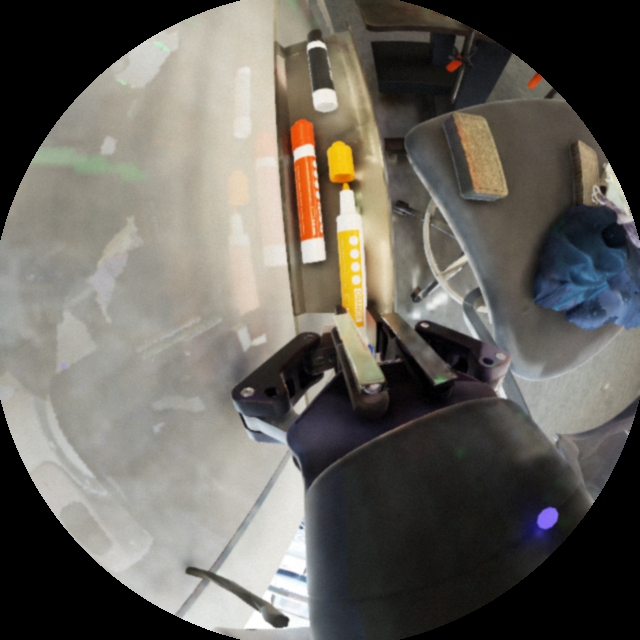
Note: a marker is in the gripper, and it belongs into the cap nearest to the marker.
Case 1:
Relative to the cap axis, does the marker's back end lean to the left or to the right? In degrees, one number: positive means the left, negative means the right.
0

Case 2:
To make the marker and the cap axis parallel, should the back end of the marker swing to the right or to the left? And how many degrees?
0°

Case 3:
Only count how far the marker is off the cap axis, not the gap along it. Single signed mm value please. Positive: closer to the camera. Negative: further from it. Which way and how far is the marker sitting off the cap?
3.2

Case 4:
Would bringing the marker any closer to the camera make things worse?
Yes

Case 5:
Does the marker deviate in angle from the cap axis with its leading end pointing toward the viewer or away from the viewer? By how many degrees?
Toward, 1°

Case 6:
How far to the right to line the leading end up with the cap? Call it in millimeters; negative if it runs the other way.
-1.7

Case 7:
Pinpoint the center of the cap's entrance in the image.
x=342, y=178

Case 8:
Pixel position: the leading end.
x=345, y=183

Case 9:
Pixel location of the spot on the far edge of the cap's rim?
x=343, y=182

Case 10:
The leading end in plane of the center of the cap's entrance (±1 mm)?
No

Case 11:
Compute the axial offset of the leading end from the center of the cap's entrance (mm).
5.8 mm

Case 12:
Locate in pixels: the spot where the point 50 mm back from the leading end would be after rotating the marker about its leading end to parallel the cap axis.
x=352, y=251

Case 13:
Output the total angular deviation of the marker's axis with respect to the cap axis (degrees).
1°
